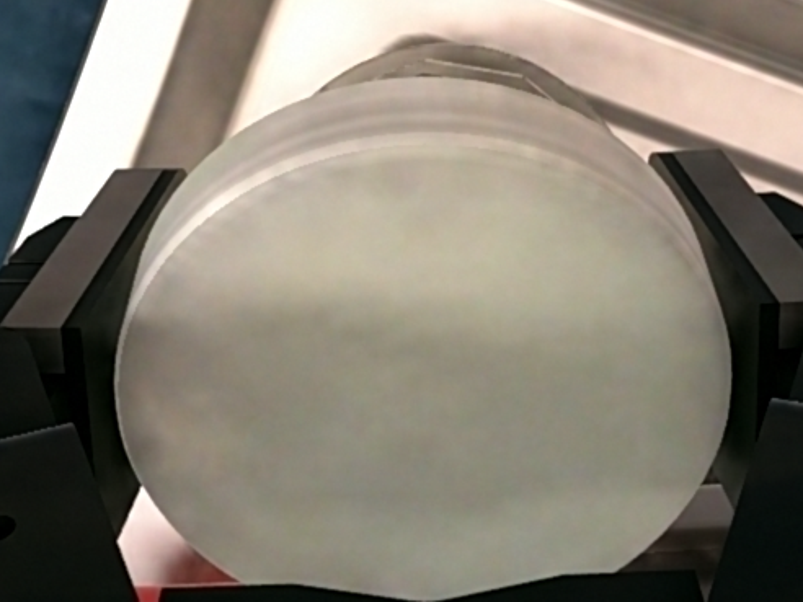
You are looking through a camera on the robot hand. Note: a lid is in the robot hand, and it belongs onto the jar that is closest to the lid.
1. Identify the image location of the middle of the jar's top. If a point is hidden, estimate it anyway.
(441, 260)

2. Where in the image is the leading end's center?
(422, 327)

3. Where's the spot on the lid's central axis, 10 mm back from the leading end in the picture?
(424, 402)

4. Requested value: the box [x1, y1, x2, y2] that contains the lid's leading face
[133, 74, 708, 543]

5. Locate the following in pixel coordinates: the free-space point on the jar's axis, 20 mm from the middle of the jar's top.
(431, 291)

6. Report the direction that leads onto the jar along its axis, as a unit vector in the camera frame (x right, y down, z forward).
[0.06, 0.03, 1.00]

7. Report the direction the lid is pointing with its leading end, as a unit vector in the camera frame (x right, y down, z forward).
[-0.02, -0.41, 0.91]

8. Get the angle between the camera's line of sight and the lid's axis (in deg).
38.0°

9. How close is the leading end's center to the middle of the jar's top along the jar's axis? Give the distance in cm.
Hard to tell when looking along the axis: probably 2.60 to 4.40 cm. A side view would help.

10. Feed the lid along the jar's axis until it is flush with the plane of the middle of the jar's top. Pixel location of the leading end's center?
(442, 260)

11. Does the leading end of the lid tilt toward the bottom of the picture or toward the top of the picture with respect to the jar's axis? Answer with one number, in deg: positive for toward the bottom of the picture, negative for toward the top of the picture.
-26.2

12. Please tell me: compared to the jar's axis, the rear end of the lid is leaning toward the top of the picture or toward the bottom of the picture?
down

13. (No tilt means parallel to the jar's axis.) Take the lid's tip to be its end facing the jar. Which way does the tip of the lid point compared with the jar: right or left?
Left

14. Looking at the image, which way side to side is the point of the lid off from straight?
Left
